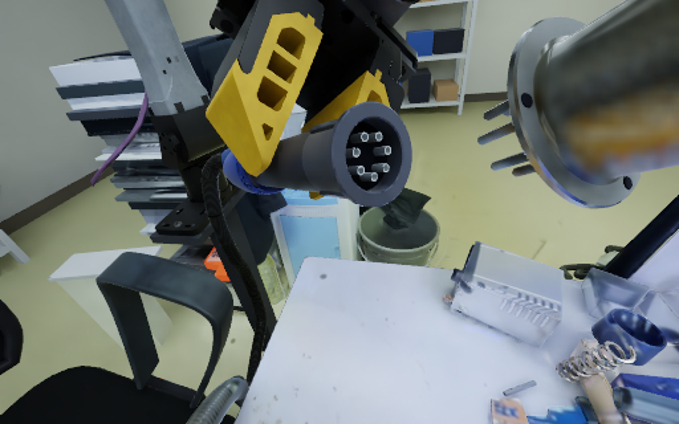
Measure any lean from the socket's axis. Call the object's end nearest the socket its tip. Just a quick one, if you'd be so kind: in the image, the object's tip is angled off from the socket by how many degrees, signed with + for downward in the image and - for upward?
+15°
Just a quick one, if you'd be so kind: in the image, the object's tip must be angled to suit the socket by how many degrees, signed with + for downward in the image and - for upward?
-15°
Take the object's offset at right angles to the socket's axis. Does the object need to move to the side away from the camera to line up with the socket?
No
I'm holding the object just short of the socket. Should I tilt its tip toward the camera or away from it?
Toward the camera.
